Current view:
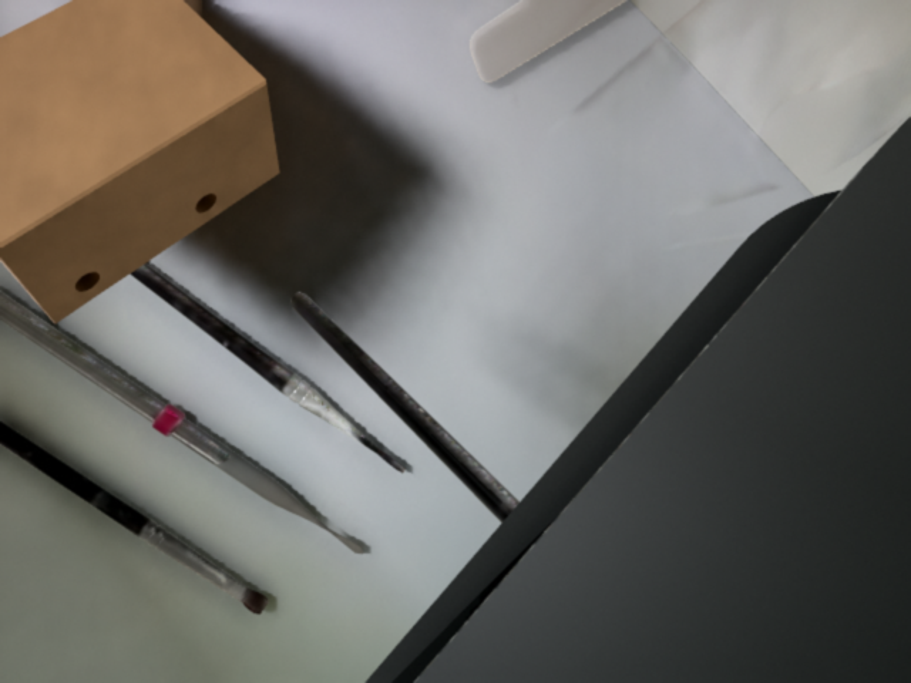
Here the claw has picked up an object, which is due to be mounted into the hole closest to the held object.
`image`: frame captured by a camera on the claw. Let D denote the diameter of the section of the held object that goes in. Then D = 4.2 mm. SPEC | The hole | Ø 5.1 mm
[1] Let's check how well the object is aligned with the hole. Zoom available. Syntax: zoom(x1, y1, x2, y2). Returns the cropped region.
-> zoom(110, 150, 410, 450)
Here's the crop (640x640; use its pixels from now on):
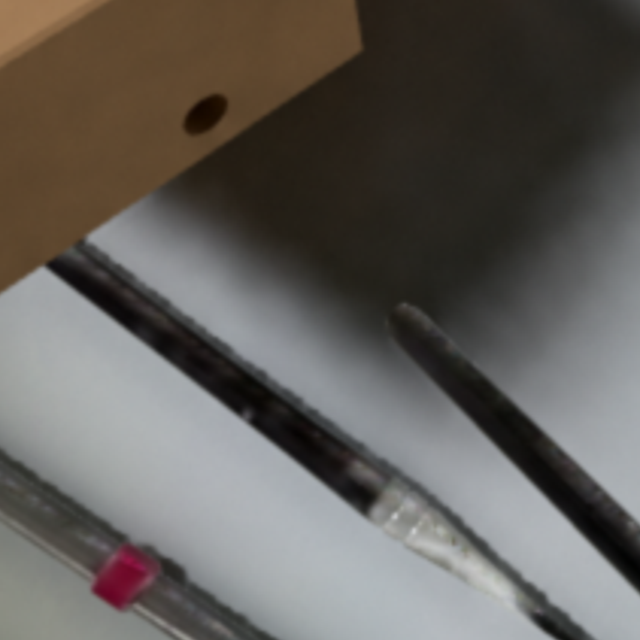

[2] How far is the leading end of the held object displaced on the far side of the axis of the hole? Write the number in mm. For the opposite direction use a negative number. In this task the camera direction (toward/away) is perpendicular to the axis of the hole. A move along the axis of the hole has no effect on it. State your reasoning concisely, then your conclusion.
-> Leading end at (394, 313), hole at (205, 115)
Gap along the axis ≈ 27.5 mm
Pushed straight in, it lands at (212, 125)
Its miss has a component of 12.7 px to the far side
Scale that way ≈ 5.56 px/mm
Offset = 12.7 / 5.56 = 2.3 mm
Answer: 2.3

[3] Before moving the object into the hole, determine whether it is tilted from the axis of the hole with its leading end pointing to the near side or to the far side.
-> far side

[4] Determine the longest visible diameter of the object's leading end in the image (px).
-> 38 px

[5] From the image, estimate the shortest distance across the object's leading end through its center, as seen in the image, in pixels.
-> 21 px

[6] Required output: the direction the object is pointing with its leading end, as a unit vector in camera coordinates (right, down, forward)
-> [-0.68, -0.62, 0.39]

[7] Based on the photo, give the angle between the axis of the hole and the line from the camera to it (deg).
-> 59 degrees

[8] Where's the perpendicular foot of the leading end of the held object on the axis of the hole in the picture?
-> (389, 304)
